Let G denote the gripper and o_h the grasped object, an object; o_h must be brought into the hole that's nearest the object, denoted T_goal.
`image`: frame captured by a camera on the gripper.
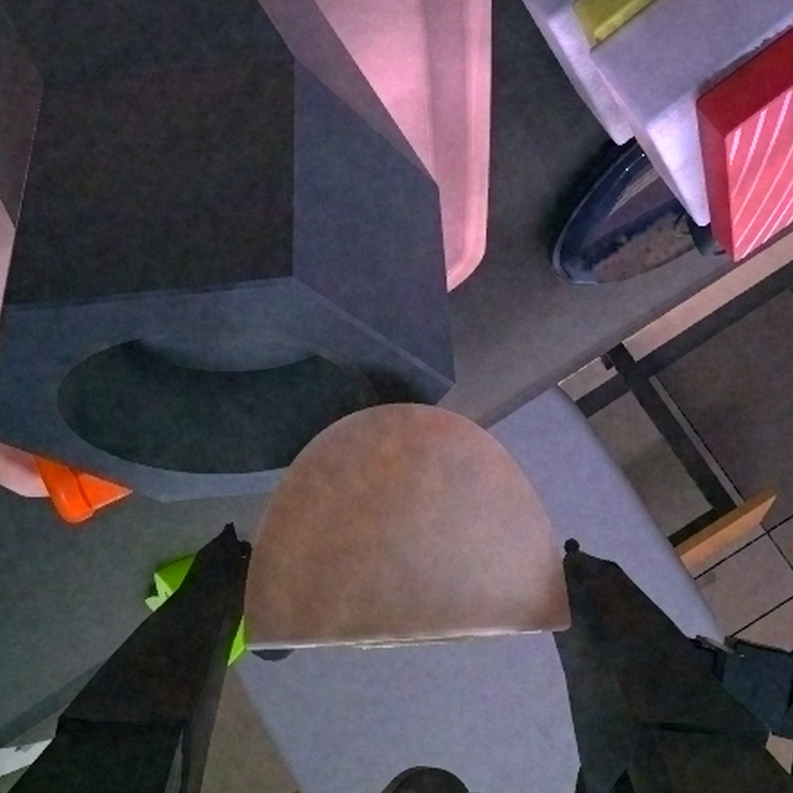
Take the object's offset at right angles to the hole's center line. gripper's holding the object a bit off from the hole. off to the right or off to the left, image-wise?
to the right
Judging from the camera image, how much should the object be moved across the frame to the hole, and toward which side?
23 mm toward the left
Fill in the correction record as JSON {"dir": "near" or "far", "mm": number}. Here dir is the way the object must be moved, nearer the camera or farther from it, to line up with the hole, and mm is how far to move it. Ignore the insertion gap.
{"dir": "far", "mm": 7}
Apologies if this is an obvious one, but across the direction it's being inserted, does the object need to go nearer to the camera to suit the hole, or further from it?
further
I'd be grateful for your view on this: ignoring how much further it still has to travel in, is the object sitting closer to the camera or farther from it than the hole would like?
closer
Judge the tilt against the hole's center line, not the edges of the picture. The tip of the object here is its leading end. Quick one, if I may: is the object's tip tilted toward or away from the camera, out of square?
Toward
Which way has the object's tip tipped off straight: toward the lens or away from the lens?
Toward the lens, by 14.9°.
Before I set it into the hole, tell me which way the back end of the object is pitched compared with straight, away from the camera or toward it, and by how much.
Away from the camera by 14.9°
